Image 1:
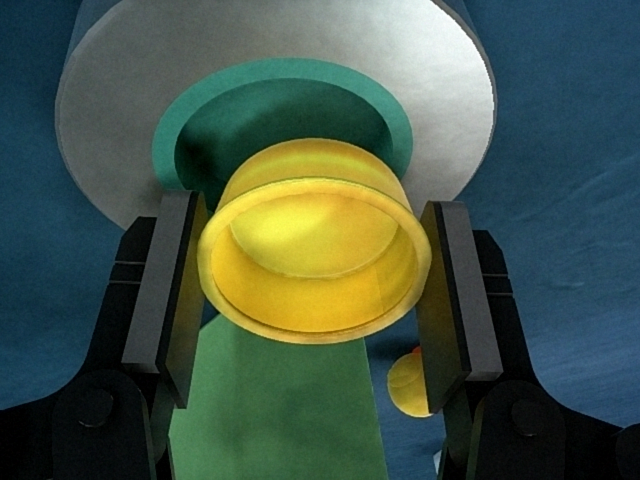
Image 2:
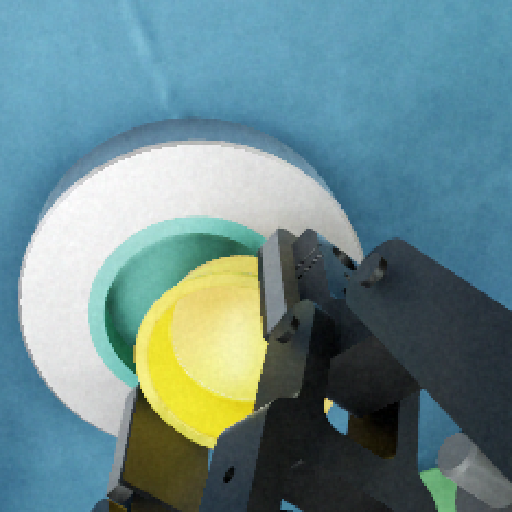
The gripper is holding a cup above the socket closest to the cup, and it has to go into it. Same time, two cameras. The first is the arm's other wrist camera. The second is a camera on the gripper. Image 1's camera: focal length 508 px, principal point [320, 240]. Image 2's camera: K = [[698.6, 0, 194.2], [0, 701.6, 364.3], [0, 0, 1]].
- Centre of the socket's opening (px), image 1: [285, 165]
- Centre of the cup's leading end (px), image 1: [314, 215]
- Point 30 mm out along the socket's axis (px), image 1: [296, 290]
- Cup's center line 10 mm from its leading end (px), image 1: [314, 245]
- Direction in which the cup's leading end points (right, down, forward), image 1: [-0.01, -0.68, 0.73]
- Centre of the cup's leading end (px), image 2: [245, 332]
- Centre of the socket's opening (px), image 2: [194, 318]
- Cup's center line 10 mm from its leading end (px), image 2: [239, 352]
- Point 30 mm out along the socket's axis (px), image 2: [201, 385]
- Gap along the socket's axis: 5.4 mm
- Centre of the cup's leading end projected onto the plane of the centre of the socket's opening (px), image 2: [243, 322]
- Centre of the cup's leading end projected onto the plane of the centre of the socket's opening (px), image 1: [311, 196]
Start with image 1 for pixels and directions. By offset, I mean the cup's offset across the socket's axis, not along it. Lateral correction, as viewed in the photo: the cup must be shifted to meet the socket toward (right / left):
Left
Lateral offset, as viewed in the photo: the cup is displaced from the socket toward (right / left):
Right
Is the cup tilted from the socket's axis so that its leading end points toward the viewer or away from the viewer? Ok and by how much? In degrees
14° away
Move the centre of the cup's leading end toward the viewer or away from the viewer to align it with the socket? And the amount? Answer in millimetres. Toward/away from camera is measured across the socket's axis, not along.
11.5 mm toward
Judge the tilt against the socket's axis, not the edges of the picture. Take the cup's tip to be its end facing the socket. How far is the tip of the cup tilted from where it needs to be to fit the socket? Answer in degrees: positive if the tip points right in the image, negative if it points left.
+5°
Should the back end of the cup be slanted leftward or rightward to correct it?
It should be slanted rightward.
